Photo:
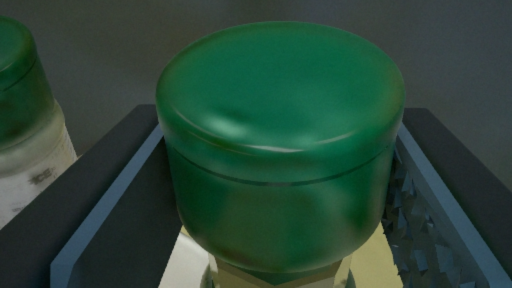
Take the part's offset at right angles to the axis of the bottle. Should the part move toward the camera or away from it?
away
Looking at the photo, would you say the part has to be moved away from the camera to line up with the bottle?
Yes
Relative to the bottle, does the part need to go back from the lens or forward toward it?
Back from the lens, 3 mm.
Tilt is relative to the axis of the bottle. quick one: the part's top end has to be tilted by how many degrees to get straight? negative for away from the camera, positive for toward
+6°
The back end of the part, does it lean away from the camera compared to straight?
Yes
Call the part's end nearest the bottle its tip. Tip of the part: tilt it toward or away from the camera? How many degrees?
Away, 6°
